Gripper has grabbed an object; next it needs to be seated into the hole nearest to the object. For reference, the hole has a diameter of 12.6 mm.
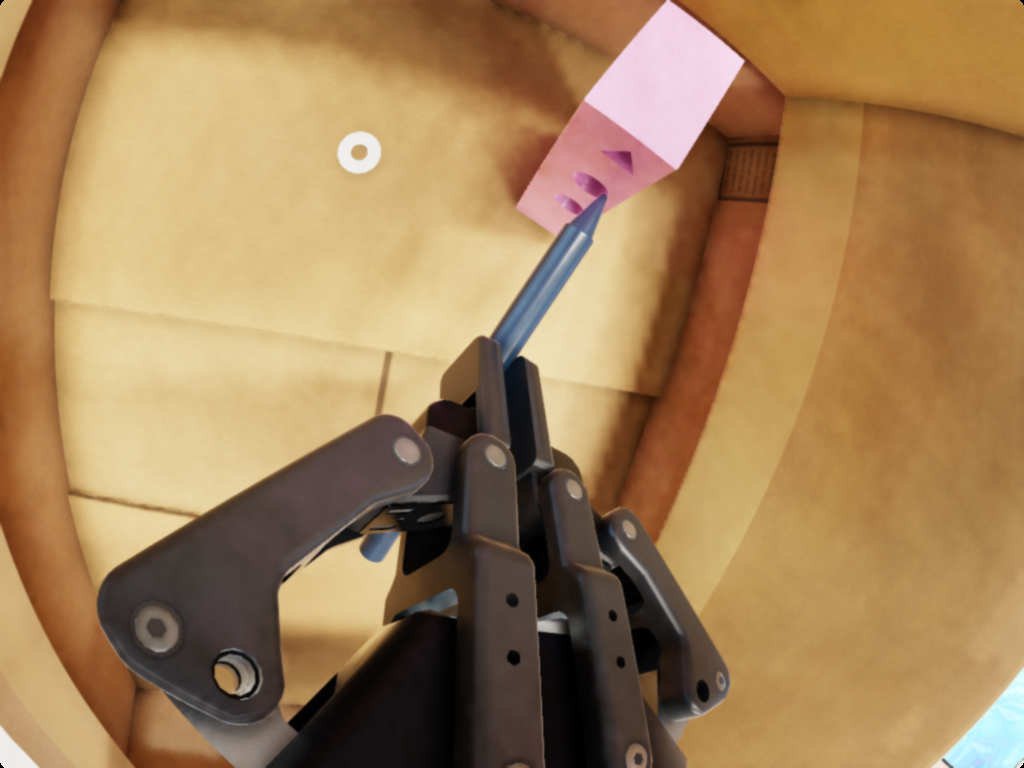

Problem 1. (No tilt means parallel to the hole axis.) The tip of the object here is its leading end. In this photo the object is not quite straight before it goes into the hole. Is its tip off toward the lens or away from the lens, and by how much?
Toward the lens, 6.1°

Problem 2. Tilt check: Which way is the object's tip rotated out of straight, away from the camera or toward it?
The tip is rotated 6.1° toward the camera.

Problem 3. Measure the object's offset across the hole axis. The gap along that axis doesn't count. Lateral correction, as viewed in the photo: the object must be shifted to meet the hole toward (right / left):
Left

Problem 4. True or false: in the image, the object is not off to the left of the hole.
True

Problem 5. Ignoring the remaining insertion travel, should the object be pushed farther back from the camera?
Yes.

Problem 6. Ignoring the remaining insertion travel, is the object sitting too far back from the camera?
No.

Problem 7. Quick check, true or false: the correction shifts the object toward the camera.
False
